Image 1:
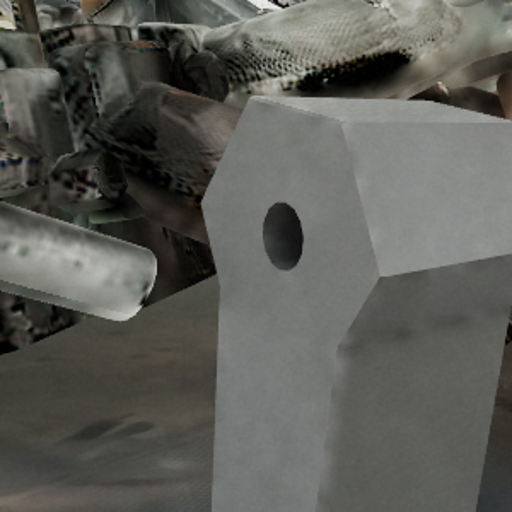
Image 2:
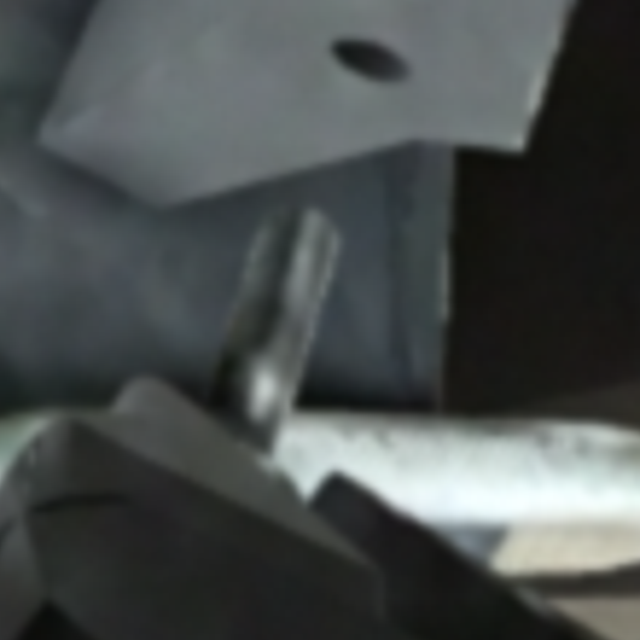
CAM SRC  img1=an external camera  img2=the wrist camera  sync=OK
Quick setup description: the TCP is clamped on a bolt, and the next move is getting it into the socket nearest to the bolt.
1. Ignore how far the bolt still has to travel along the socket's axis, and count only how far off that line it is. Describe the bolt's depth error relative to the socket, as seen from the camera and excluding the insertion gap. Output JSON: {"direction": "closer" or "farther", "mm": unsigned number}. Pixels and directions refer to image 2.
{"direction": "farther", "mm": 3.5}

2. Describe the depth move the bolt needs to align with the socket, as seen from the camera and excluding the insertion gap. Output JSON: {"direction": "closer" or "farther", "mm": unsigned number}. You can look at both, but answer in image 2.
{"direction": "closer", "mm": 3.5}

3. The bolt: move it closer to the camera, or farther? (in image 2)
Closer

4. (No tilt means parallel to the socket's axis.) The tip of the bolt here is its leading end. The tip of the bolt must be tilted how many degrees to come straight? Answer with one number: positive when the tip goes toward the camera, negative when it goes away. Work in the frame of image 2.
+25°

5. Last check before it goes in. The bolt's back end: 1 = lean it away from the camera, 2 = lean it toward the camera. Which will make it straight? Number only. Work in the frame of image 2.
1

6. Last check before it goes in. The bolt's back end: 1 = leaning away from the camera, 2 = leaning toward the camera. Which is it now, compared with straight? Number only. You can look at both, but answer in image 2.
2

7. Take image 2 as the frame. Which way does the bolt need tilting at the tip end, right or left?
Right

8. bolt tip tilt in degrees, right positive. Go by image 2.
-3
